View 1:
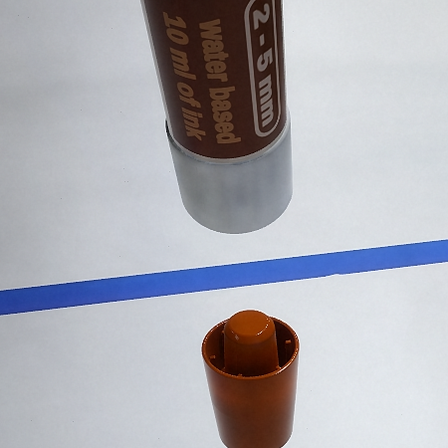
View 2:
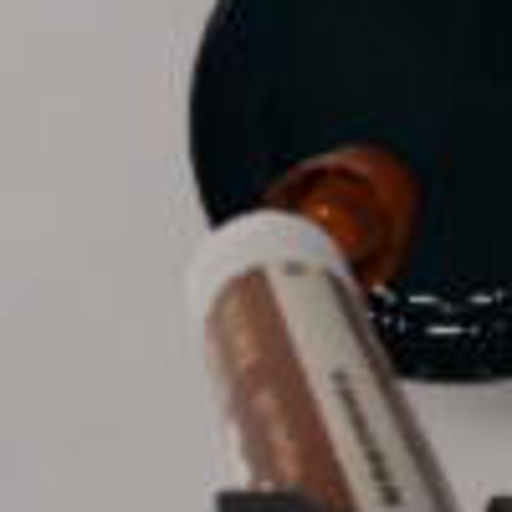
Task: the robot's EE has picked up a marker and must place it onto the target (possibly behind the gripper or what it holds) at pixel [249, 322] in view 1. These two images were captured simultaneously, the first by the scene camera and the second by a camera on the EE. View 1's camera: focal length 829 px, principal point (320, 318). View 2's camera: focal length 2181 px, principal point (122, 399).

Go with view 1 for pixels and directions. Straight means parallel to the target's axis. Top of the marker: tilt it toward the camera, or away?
Away
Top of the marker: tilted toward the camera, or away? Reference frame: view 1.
Toward
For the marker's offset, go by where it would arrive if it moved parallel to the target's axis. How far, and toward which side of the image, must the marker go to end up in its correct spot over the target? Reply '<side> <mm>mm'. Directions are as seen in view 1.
right 1mm
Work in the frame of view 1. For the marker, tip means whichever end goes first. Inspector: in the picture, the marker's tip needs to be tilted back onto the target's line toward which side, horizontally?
Left
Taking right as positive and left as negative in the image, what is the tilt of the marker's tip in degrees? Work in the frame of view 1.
3°
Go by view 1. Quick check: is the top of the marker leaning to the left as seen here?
Yes.
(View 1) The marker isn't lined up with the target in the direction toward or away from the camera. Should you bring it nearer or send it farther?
Nearer
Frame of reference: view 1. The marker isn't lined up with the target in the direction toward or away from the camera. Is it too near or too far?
Too far
